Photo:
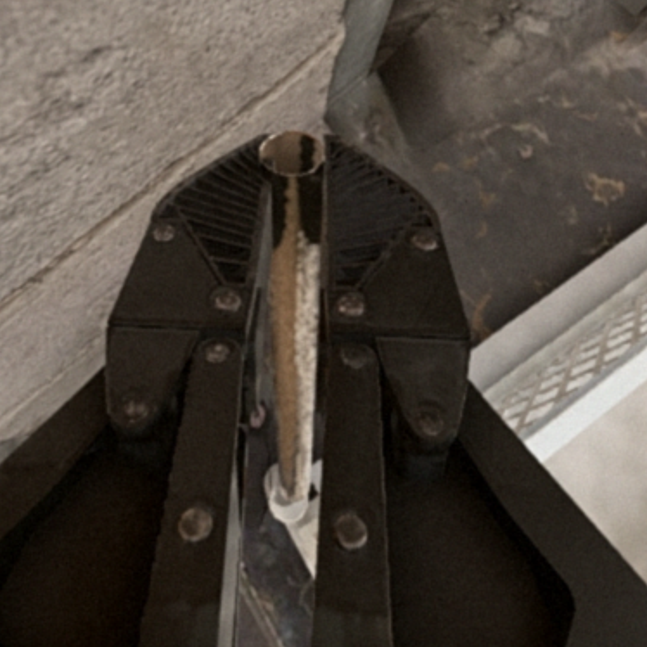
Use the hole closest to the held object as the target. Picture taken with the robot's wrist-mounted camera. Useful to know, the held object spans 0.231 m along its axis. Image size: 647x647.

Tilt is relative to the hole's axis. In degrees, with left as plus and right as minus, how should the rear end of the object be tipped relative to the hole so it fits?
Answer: -5.0°

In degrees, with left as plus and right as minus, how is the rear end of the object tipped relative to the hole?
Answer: +5.0°

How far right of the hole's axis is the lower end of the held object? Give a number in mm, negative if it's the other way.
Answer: 2

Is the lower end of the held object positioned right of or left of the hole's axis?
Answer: right

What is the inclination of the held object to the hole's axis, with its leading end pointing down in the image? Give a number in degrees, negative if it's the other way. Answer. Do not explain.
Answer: 26.4

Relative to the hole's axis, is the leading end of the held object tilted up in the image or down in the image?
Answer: down

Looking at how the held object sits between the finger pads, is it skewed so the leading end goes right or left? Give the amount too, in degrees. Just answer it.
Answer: right, 0.3°

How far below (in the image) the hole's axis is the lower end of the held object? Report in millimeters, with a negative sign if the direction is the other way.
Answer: -9

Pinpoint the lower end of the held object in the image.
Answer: x=294, y=484

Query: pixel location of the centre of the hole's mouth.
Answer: x=288, y=500

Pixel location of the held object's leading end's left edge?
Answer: x=279, y=485

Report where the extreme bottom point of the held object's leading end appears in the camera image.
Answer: x=294, y=502

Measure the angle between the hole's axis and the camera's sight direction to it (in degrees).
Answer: 11.6°

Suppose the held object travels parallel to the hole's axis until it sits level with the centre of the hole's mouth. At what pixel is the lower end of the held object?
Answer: x=292, y=481

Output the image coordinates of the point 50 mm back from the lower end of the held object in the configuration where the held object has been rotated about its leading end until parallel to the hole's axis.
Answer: x=305, y=506

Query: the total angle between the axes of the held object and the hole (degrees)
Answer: 27.0°
